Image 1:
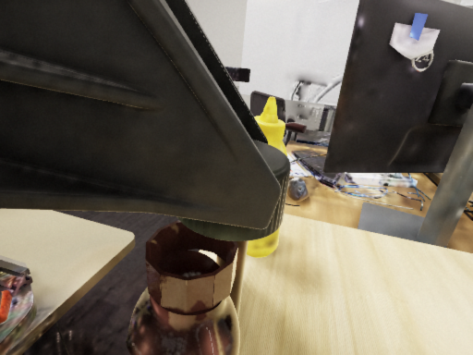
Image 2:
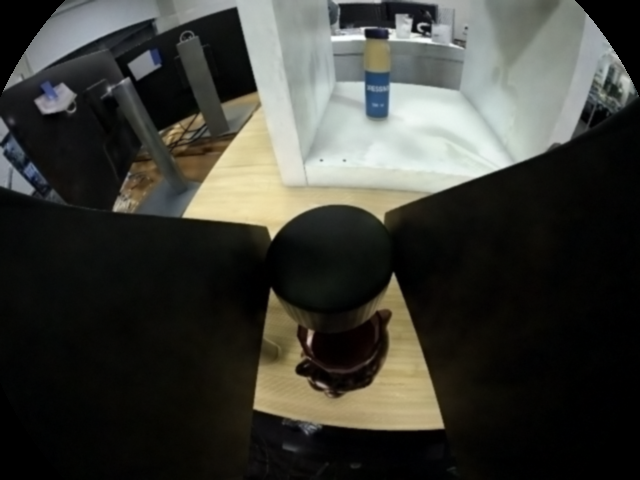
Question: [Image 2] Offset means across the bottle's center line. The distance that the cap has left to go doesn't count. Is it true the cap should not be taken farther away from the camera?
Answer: Yes

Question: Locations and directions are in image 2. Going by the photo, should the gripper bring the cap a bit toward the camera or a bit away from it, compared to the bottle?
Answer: A bit toward the camera, 12.7 mm.
